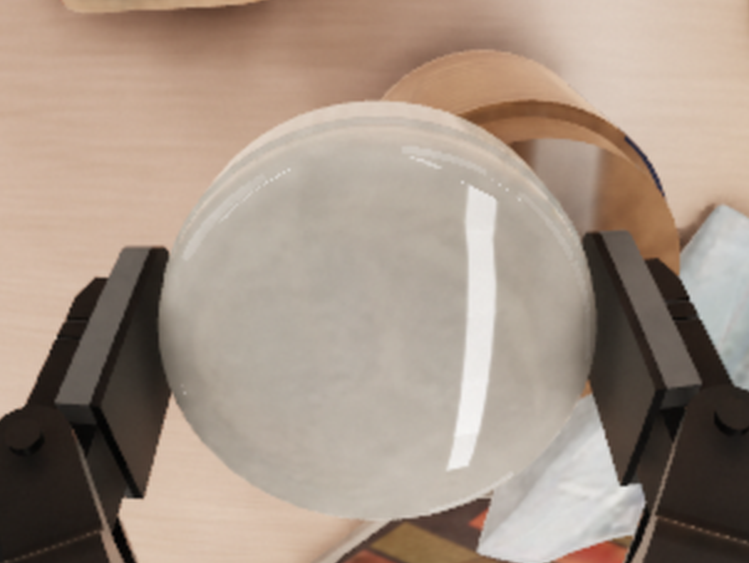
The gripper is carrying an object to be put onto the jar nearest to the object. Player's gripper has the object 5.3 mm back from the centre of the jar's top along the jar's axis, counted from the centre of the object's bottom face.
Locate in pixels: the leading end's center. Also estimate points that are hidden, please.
[377, 295]

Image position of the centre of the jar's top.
[532, 292]

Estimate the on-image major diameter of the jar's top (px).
320

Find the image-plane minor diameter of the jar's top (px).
266

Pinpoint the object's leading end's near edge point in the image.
[322, 107]

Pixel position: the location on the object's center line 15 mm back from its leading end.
[377, 335]

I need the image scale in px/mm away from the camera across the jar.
4.4

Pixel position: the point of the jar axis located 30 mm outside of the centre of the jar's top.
[572, 389]

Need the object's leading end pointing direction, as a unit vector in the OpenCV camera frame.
[0.02, -0.22, 0.98]

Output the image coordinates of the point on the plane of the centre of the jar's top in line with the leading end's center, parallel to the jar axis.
[376, 280]

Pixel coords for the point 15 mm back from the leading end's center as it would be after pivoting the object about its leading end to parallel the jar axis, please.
[379, 343]

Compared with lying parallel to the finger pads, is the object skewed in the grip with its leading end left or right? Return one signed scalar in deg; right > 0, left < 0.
0

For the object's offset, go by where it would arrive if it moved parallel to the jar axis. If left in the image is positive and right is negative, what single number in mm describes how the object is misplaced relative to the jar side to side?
+27.8 mm

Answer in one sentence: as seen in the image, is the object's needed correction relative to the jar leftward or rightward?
Its needed correction is rightward.

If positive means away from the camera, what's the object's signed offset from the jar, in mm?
-11.0 mm

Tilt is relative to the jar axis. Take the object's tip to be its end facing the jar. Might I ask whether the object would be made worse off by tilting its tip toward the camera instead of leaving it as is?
No

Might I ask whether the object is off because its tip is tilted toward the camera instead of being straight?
No

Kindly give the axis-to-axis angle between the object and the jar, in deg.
6
